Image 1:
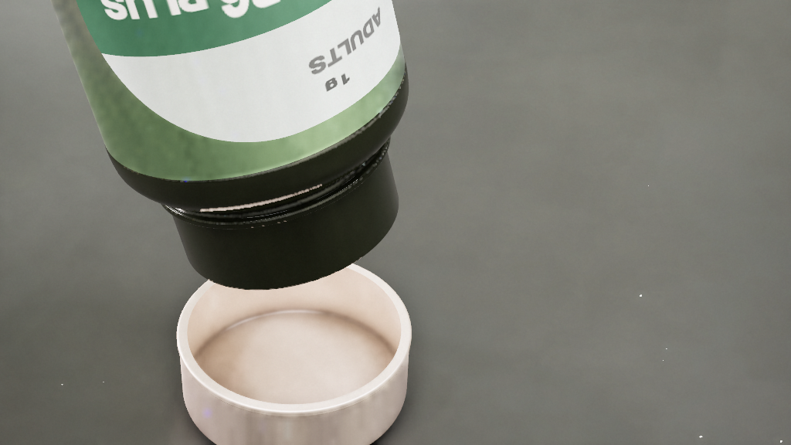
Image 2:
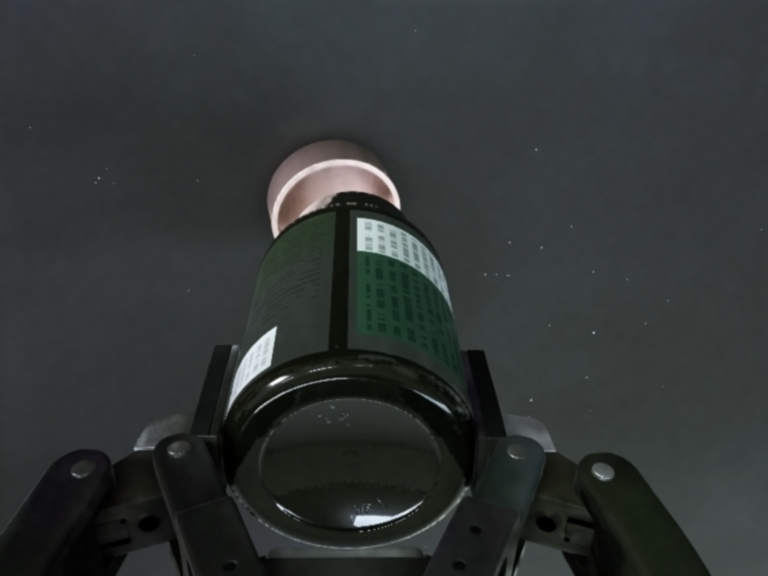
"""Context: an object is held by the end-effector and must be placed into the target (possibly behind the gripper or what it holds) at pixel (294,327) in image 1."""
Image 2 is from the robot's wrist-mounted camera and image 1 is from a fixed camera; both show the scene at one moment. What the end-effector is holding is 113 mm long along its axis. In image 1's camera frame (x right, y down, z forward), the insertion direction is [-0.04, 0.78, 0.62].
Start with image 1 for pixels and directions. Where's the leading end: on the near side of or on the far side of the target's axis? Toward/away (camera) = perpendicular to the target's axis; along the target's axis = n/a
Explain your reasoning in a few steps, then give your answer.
Image 1: leading end at (292, 222), target at (294, 327)
Image 2: leading end at (352, 249), target at (337, 218)
Let g be the gap along the axis, d the offset away from image 1's camera, and s the offset to the right in image 1
s ≈ -0.3 mm
In image 1 it looks 23.0 mm out along the axis: 0.73 g + 0.68 d = 23.0
In image 2 it looks 12.9 mm out along the axis: 0.56 g - 0.73 d + 0.38 s = 12.9
Solving: g = 28.1 mm, d = 3.7 mm
=> far side

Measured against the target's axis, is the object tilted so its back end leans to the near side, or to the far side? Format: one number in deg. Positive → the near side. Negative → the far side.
-5

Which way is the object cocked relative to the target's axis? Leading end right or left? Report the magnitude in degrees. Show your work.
Leading end at (292, 222)
50 mm back along its center line: (231, 19)
If it were straight, that would be at (289, 23)
The difference has a component of 58.7 px left
At about 5.09 px/mm, that's 58.7 / 5.09 = 11.5 mm
Its back end leans asin(11.5 / 50) = 13° that way, so its leading end points right
=> 13° right
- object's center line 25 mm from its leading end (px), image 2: (352, 283)
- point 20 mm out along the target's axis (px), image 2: (347, 245)
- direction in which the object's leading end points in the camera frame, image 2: [-0.03, -0.52, 0.85]
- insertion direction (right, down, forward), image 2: [-0.24, -0.60, 0.76]
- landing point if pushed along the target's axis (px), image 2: (338, 210)
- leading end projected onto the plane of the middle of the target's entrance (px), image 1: (293, 316)
